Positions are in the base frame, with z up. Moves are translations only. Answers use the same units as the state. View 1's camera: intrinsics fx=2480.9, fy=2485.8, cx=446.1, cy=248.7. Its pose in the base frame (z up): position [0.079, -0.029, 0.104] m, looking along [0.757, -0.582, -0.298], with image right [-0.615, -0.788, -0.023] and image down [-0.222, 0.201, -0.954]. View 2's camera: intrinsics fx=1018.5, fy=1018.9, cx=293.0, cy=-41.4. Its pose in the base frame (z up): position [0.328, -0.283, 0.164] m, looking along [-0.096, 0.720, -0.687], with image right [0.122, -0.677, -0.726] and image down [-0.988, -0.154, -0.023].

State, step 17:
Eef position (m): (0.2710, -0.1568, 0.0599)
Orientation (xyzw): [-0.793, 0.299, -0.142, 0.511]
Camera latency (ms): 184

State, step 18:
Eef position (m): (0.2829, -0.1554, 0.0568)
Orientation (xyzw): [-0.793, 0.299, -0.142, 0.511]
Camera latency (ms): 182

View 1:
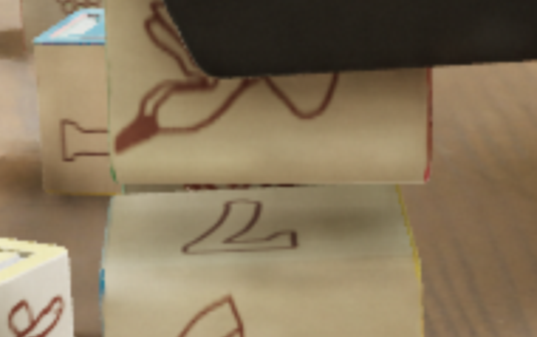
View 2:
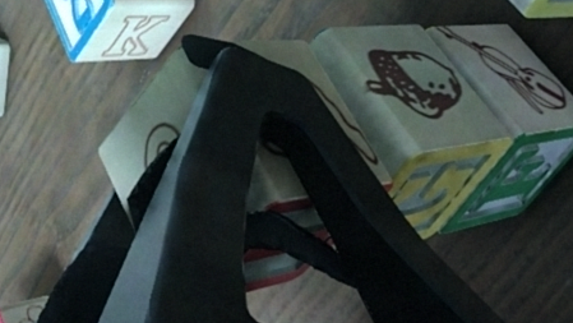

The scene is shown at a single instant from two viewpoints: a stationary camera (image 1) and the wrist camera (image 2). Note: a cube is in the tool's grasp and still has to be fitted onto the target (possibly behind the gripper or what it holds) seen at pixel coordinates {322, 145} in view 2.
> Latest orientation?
[-0.793, 0.299, -0.142, 0.511]

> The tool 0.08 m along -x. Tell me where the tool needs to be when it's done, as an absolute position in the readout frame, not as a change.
(0.2029, -0.1554, 0.0568)

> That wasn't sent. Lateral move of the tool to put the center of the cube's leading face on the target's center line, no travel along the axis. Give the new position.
(0.2841, -0.1531, 0.0568)
